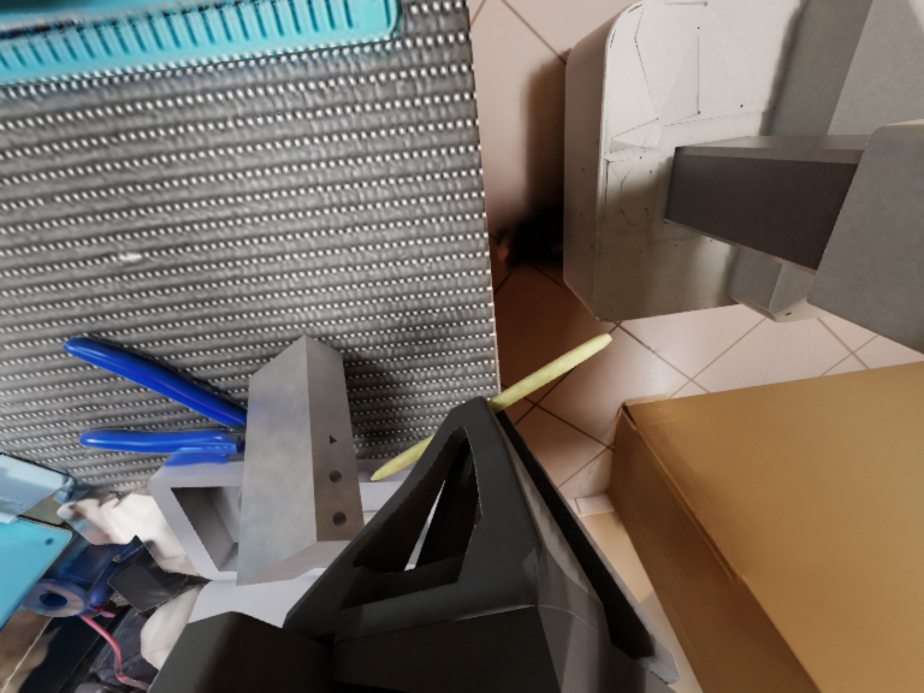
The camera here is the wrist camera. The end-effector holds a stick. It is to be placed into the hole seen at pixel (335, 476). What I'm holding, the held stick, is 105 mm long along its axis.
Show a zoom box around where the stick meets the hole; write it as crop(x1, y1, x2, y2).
crop(280, 410, 430, 560)
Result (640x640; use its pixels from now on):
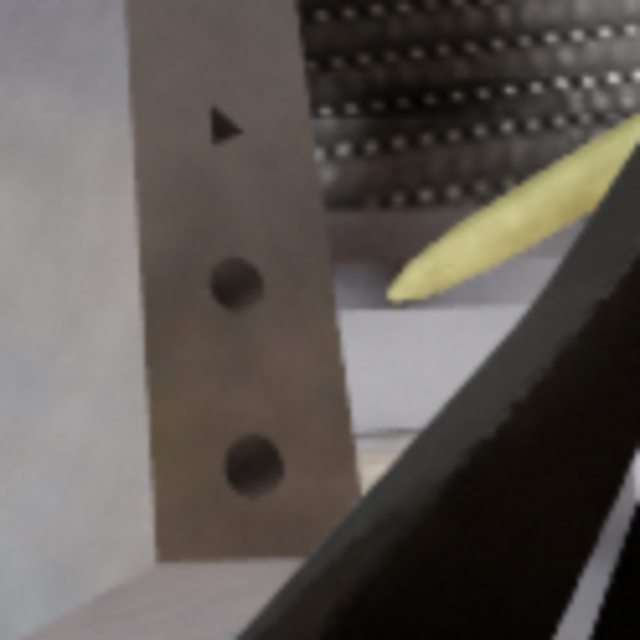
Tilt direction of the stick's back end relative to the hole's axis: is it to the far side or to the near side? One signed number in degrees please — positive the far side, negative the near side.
0
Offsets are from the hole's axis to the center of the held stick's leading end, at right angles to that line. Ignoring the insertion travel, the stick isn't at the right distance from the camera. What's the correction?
Move it farther from the camera.
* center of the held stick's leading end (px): (393, 295)
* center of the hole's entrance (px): (237, 285)
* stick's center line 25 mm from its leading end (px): (600, 170)
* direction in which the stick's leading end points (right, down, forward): [-0.80, 0.54, 0.25]
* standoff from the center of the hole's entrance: 18 mm
